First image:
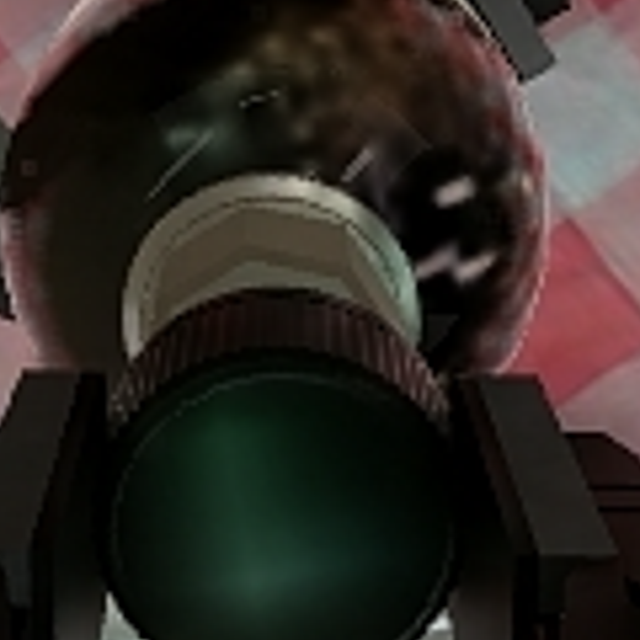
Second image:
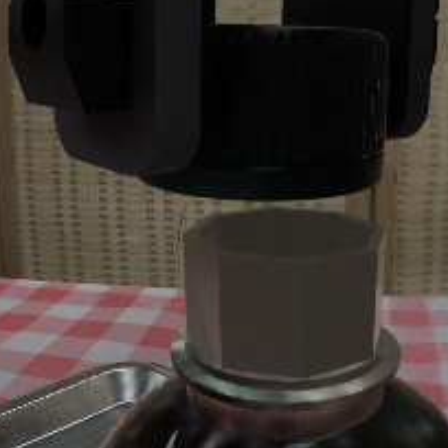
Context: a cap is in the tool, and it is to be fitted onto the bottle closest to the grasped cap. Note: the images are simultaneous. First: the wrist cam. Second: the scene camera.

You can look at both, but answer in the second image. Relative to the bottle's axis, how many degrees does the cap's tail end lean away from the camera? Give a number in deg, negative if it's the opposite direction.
-1
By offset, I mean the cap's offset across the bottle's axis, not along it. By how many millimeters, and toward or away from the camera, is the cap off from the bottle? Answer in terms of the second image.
3 mm away from the camera.
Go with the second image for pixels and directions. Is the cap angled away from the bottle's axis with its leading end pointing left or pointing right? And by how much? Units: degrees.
0°
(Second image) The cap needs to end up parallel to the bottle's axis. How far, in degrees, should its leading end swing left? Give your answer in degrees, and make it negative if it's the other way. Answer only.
0
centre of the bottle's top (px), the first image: (271, 375)
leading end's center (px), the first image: (277, 449)
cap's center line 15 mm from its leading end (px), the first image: (279, 521)
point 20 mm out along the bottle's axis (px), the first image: (271, 466)
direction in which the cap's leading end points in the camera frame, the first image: [0.05, -0.20, 0.98]
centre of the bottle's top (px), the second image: (286, 230)
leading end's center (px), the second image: (259, 172)
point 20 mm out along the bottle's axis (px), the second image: (289, 60)
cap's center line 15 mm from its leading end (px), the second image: (262, 47)
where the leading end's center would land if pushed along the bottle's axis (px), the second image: (258, 223)
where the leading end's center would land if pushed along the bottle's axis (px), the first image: (277, 420)
